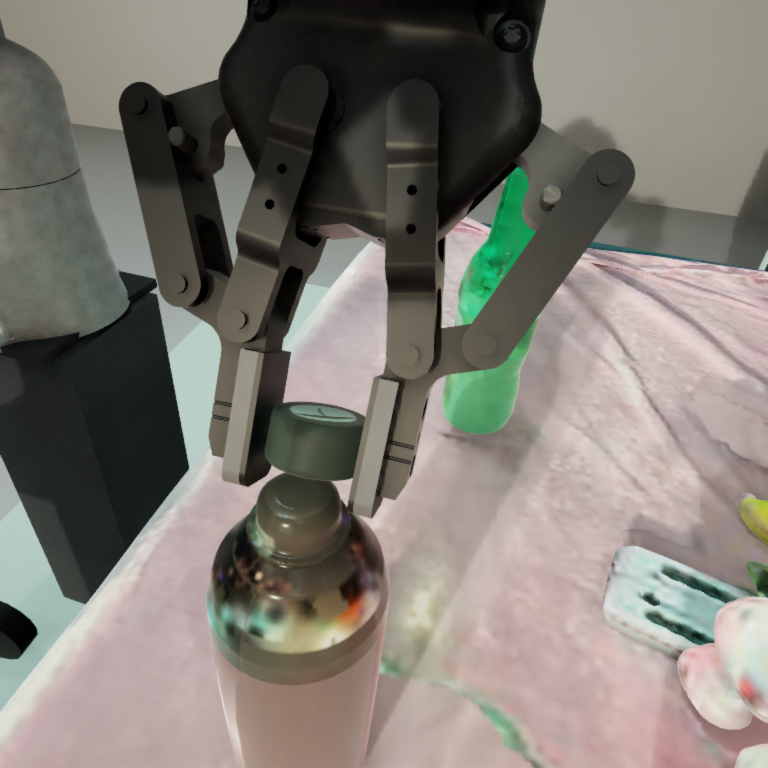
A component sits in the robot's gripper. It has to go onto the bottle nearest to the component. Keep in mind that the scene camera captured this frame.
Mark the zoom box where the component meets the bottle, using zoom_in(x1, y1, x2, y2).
zoom_in(200, 390, 380, 570)
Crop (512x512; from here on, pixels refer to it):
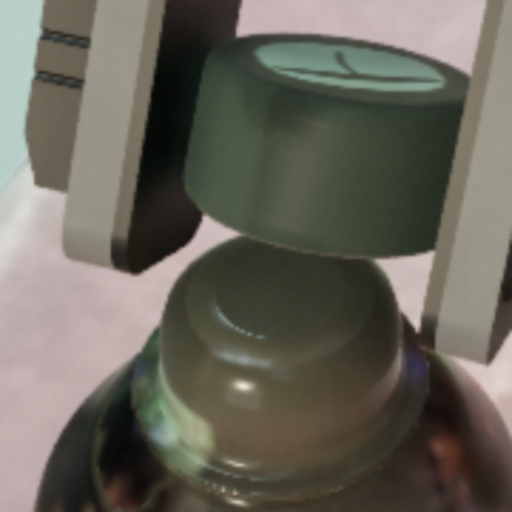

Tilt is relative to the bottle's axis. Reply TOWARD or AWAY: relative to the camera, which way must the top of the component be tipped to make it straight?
TOWARD

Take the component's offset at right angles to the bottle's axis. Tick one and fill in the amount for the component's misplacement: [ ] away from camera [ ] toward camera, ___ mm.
Toward camera, 2.1 mm

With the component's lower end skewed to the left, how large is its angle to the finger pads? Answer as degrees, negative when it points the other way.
0

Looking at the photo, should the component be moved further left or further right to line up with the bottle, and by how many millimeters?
Further left, 4.7 mm

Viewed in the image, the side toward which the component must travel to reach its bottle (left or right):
Left

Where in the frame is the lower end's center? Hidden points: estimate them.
[324, 210]

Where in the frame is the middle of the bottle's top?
[280, 288]

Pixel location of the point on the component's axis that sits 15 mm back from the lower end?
[348, 68]

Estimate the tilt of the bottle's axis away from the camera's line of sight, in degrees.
43°

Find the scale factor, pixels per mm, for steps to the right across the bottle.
9.5

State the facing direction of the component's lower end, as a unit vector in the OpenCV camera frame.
[-0.18, 0.97, 0.17]

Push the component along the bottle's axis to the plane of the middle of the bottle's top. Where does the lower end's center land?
[325, 301]

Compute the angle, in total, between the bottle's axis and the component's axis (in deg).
27°
